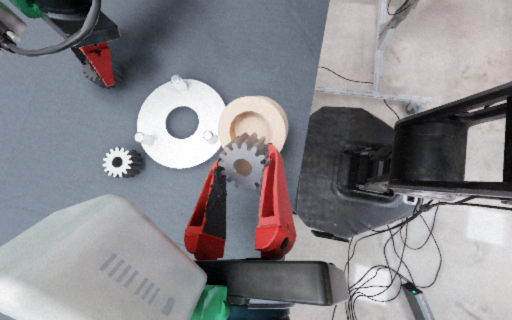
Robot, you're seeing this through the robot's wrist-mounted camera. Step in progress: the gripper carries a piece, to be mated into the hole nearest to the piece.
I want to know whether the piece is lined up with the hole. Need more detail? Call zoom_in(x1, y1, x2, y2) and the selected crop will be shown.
zoom_in(220, 100, 330, 210)
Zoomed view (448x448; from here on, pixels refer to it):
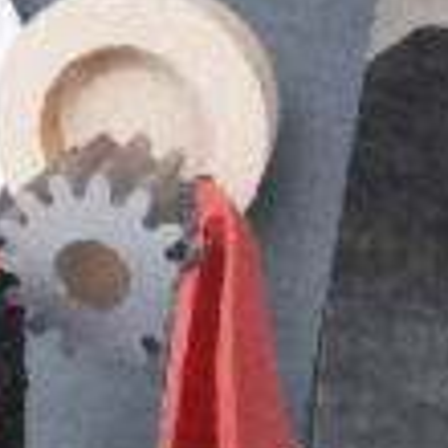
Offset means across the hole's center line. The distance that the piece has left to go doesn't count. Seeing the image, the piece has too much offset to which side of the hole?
The right
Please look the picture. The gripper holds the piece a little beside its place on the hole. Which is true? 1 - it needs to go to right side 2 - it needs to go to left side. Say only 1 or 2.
2
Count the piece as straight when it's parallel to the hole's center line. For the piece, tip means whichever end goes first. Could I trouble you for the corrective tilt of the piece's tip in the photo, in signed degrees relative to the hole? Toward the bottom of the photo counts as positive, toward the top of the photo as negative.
+6°
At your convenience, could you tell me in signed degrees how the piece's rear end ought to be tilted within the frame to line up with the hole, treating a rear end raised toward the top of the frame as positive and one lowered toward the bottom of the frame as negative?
+6°
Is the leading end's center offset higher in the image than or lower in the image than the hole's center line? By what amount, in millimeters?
Lower, 13.6 mm
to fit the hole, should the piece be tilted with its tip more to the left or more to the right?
left
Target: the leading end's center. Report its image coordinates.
(134, 222)
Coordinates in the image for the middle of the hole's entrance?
(122, 136)
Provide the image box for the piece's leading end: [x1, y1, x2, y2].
[45, 130, 228, 306]
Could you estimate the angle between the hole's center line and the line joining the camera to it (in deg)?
20°
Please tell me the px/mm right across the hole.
3.9
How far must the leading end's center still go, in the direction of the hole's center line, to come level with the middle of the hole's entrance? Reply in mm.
Hard to tell from this far: about 12 to 31 mm. A closer look would help.
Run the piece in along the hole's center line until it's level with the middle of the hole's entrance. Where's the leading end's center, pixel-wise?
(159, 192)
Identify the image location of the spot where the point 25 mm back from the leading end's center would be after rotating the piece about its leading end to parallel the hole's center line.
(100, 263)
